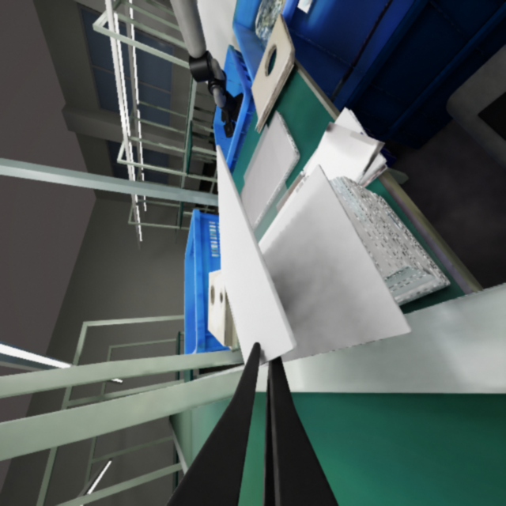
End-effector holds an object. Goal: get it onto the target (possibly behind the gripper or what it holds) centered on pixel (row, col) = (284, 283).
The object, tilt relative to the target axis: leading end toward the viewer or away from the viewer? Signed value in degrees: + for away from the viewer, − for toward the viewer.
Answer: -11

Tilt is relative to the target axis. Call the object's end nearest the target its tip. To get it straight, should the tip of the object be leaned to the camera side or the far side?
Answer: Lean it 11° to the far side.

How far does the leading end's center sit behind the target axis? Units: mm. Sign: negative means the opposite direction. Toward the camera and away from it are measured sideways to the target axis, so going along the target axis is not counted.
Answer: 0.5

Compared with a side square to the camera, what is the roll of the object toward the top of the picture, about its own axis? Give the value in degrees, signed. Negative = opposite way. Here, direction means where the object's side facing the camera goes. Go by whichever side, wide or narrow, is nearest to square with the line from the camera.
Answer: 22

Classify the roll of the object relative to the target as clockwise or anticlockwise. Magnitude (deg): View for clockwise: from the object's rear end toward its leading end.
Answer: anticlockwise, 2 degrees

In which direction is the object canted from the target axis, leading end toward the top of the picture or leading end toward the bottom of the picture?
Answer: up
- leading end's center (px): [237, 285]
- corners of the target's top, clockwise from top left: [317, 162], [412, 333], [260, 368], [243, 268]
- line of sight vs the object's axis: 81 degrees
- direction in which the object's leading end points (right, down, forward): [0.95, -0.19, 0.26]
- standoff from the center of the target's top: 40.5 mm
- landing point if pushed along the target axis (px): [283, 284]
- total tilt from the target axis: 16 degrees
